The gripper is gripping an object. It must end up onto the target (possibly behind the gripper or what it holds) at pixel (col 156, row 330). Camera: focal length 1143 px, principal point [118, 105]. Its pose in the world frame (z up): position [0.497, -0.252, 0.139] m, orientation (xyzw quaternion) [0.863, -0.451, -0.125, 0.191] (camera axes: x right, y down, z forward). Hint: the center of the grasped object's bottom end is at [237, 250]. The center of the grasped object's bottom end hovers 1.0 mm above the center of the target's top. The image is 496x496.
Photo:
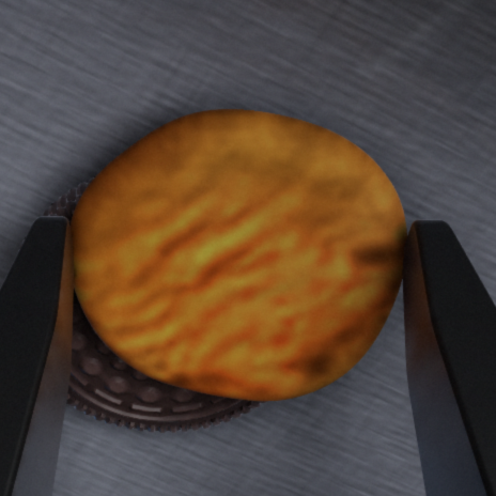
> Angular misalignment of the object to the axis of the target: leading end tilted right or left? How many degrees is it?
right, 1°
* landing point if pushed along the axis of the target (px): [236, 246]
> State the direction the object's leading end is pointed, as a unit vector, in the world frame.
[0.01, -0.02, -1.00]
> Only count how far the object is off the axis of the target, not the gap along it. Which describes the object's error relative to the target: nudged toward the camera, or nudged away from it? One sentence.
It's nudged toward the camera.
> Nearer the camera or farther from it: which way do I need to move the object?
Farther from it.
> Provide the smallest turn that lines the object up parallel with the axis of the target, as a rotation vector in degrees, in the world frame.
[1, 0, 0]
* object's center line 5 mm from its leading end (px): [238, 271]
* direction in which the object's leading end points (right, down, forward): [0.06, -0.44, 0.90]
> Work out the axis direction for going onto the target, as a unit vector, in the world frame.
[0.00, 0.00, -1.00]
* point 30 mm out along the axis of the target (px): [152, 490]
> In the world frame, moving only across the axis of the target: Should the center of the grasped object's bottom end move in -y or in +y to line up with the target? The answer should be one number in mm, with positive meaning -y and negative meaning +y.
-0.7
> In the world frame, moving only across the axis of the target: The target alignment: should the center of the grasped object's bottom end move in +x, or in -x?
-x
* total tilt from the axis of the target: 1°
